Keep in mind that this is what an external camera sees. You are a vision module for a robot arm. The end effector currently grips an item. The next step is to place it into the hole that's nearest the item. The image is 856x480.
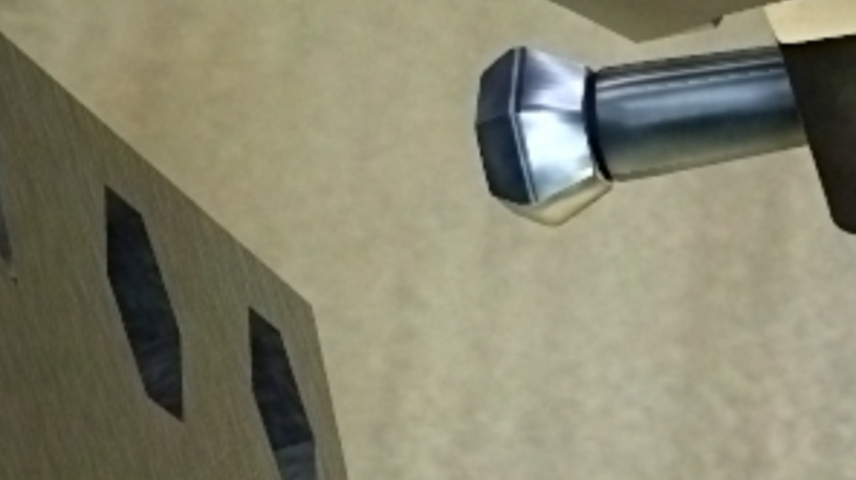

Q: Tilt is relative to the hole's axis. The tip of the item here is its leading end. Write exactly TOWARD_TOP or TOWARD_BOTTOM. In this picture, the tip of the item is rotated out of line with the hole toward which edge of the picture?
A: TOWARD_TOP

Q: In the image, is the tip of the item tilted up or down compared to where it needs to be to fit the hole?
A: up

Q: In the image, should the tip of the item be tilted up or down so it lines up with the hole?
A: down

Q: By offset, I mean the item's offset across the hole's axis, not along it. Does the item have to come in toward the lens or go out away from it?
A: out

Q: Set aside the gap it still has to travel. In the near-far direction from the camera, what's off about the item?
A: It's too near the camera.

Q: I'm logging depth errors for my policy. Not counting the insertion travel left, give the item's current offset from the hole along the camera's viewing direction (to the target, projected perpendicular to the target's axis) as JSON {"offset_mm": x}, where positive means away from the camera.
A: {"offset_mm": -3.7}

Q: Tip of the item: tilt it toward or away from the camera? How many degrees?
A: Toward, 5.5°

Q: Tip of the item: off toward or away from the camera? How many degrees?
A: Away, 5.5°

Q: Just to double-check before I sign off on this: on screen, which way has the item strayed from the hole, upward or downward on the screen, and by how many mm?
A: Upward, 4.0 mm

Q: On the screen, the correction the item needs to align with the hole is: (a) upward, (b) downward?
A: (b) downward

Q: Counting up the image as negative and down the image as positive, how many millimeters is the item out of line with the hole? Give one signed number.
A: -4.0 mm
